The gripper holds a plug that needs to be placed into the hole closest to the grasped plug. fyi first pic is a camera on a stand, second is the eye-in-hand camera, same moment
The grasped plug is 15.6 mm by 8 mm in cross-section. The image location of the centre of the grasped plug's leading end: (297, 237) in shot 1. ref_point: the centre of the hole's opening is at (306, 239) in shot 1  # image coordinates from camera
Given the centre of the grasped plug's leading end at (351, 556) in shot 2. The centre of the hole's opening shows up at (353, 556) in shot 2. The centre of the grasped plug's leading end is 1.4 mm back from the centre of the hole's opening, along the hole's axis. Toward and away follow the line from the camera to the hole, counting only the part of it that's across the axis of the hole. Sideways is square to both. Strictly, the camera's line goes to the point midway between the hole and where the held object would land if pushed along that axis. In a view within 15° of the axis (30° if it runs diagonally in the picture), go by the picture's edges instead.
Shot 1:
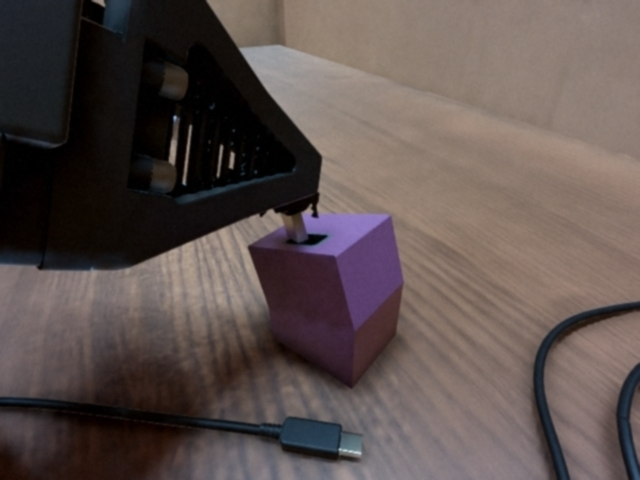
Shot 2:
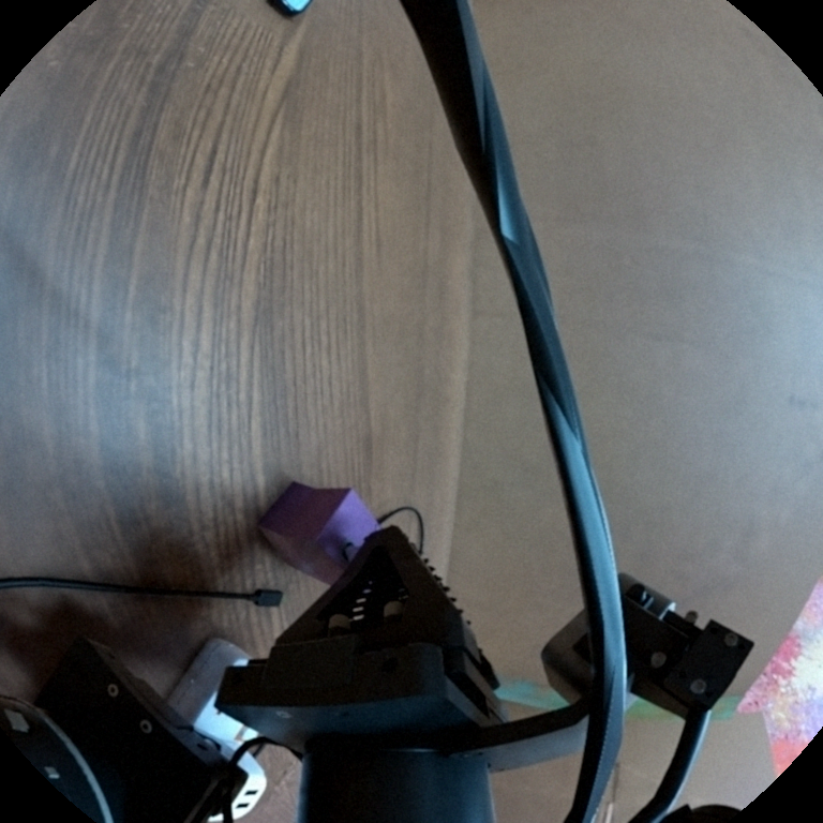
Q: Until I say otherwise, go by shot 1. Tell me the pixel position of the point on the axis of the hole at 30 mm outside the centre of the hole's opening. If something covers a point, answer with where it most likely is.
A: (285, 165)

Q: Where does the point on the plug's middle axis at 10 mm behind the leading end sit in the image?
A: (290, 214)

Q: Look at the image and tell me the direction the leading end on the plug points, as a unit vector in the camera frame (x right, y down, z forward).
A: [0.25, 0.91, 0.34]

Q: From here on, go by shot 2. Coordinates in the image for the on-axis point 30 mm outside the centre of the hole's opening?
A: (398, 562)

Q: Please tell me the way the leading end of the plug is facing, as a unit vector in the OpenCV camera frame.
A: [-0.82, 0.16, 0.55]

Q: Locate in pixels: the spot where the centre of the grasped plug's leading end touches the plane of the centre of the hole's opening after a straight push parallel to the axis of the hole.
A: (349, 556)

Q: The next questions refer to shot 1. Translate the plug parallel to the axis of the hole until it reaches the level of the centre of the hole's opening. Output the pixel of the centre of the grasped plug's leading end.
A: (298, 240)

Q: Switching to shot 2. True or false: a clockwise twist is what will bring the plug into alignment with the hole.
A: False

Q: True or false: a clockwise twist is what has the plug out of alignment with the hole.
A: True

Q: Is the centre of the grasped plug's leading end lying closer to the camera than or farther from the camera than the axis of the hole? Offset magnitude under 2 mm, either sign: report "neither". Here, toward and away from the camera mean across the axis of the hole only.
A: closer

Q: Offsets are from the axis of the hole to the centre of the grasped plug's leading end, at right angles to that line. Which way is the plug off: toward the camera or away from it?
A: Toward the camera, 3 mm.
